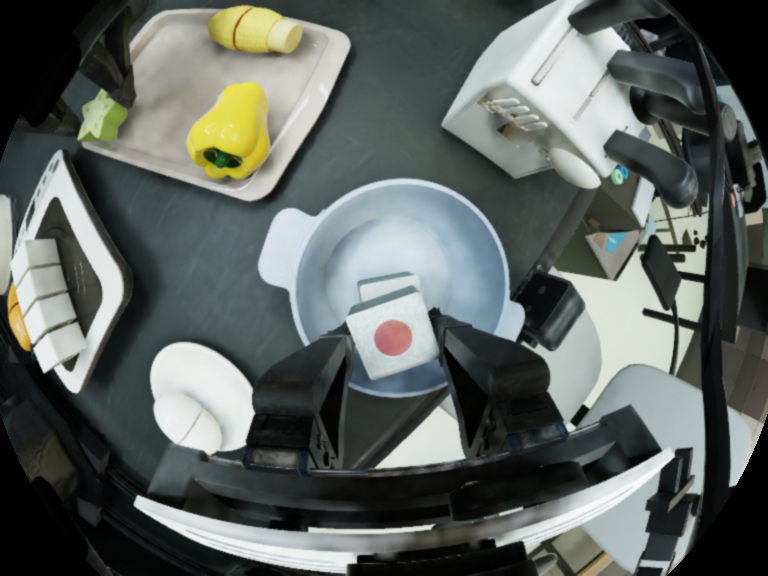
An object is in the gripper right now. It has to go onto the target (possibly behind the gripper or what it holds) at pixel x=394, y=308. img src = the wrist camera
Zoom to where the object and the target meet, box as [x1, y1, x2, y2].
[280, 240, 450, 410]
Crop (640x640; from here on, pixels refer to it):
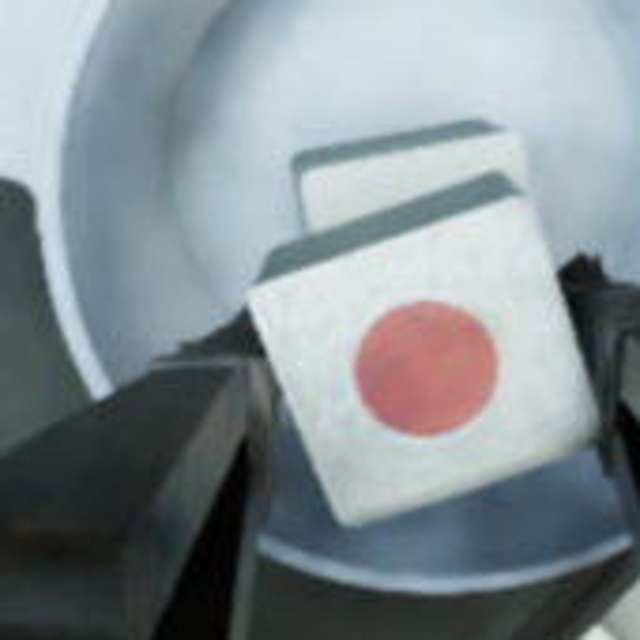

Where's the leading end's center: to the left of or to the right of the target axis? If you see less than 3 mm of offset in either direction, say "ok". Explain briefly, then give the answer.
Leading end at (423, 321), target at (429, 258)
Gap along the axis ≈ 16.9 mm
Pushed straight on, it lands at (401, 291)
Its miss has a component of 28.0 px left
Scale that way ≈ 6.06 px/mm
Offset = 28.0 / 6.06 = 4.6 mm
So: Left

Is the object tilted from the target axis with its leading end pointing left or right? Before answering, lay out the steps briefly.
Leading end at (423, 321)
20 mm back along its center line: (430, 366)
If it were straight, that would be at (454, 365)
The difference has a component of 23.7 px left
At about 7.6 px/mm, that's 23.7 / 7.6 = 3.1 mm
Its tail end leans asin(3.1 / 20) = 9° that way, so its leading end points right
So: Right

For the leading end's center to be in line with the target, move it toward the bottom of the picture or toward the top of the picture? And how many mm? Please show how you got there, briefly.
Leading end at (423, 321), target at (429, 258)
Gap along the axis ≈ 16.9 mm
Pushed straight on, it lands at (401, 291)
Its miss has a component of 32.2 px toward the bottom of the picture
Scale that way ≈ 5.98 px/mm
Offset = 32.2 / 5.98 = 5.4 mm
So: 5.4 mm up

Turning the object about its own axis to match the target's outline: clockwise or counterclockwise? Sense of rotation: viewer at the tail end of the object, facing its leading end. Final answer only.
Clockwise

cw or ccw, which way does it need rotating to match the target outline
cw

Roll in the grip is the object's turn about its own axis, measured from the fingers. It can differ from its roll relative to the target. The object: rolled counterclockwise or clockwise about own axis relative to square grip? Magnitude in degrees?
16 deg counterclockwise

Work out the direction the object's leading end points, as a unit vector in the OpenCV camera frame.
[-0.02, -0.16, 0.99]

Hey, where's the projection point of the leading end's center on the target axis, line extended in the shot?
(454, 284)
